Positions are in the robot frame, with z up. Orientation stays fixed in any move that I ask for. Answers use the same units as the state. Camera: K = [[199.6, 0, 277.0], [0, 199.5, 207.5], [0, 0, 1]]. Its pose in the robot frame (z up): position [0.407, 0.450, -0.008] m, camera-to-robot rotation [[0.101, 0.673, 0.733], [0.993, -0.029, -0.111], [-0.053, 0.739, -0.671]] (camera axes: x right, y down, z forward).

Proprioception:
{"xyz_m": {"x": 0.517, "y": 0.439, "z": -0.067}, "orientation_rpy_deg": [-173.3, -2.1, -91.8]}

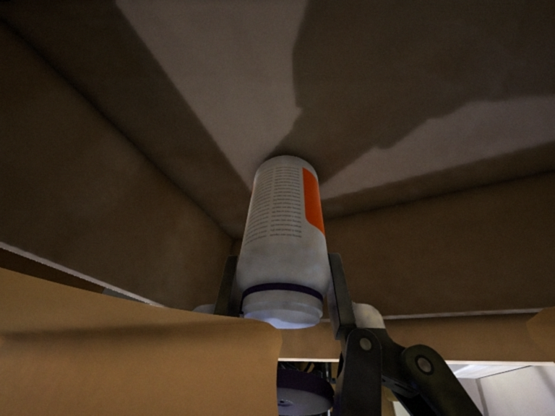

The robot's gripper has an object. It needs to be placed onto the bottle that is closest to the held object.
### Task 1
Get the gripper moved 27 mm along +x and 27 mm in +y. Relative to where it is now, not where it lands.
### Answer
{"x": 0.027, "y": 0.027, "z": 0.000}
